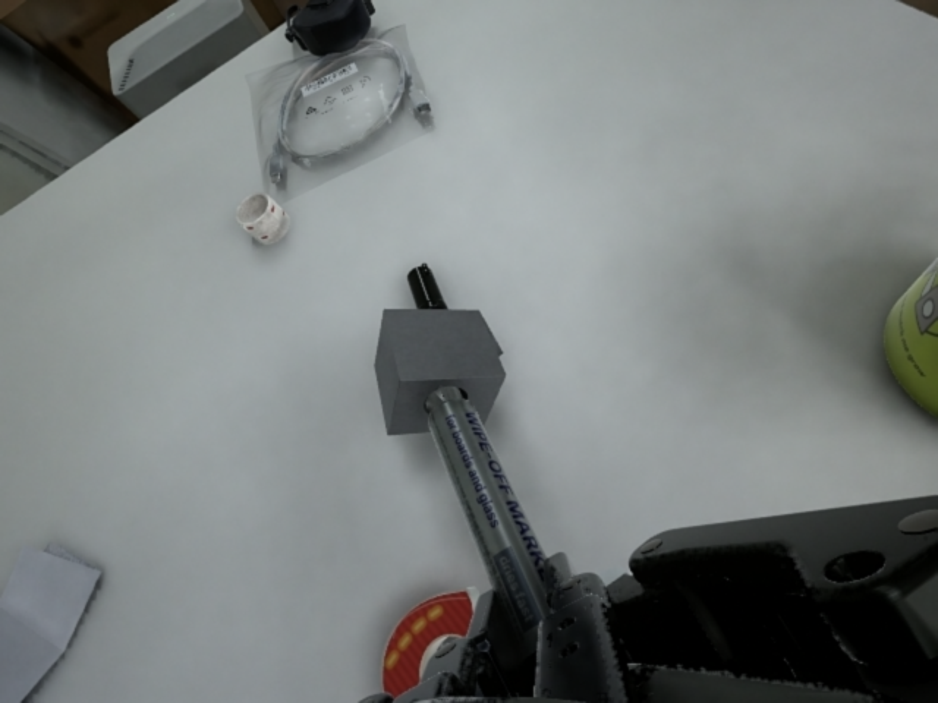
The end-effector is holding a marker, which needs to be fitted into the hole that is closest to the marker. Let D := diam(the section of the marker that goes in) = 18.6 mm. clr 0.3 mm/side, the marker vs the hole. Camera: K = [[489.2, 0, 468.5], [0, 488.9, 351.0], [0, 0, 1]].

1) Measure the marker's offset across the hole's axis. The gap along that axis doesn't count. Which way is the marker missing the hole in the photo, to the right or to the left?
It's missing it to the left.
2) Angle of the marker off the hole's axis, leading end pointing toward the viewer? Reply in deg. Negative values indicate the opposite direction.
-1.1
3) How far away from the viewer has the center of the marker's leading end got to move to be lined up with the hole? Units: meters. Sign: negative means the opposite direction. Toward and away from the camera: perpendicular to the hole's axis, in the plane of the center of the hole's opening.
0.0129
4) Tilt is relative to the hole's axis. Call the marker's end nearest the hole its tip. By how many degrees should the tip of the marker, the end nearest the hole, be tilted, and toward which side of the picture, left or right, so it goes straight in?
5.7° to the right
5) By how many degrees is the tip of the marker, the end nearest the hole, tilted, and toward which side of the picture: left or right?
5.7° to the left
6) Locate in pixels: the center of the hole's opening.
x=445, y=402
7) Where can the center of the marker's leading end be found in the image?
x=438, y=387
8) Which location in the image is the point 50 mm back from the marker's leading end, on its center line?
x=486, y=496
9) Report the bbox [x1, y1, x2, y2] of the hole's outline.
[423, 387, 467, 416]
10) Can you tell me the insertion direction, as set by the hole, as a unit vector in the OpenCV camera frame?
[-0.26, -0.72, 0.65]
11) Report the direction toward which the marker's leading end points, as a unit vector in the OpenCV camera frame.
[-0.35, -0.67, 0.65]
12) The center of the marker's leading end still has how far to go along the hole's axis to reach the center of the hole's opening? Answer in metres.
0.0015 m
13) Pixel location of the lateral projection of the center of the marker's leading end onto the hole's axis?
x=446, y=404
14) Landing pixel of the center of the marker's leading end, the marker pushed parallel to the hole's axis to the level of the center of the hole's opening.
x=438, y=384
